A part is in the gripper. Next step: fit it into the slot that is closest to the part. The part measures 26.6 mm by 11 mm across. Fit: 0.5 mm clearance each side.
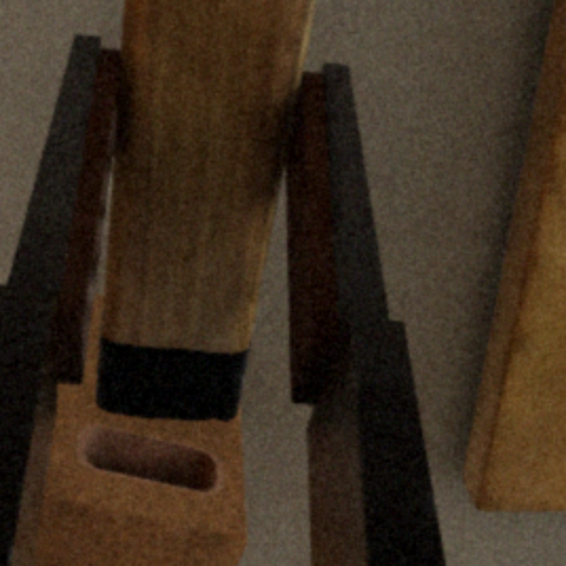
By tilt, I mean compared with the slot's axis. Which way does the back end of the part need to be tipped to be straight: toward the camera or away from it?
The back end needs to be tipped away from the camera.

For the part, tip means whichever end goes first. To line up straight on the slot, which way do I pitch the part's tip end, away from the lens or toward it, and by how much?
Toward the lens, 10°

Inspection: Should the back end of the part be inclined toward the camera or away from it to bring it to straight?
The back end should be inclined 10° away from the camera.

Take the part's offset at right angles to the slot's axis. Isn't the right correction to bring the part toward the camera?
No

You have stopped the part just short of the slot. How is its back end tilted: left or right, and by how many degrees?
Left, 9°

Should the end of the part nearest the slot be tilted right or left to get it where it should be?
left

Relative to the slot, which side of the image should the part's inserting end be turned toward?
Left

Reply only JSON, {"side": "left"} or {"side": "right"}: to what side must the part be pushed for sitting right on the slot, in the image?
{"side": "right"}

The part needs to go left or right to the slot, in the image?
Right

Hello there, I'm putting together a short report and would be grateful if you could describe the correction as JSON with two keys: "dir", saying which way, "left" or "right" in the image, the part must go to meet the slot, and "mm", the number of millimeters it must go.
{"dir": "right", "mm": 1.1}
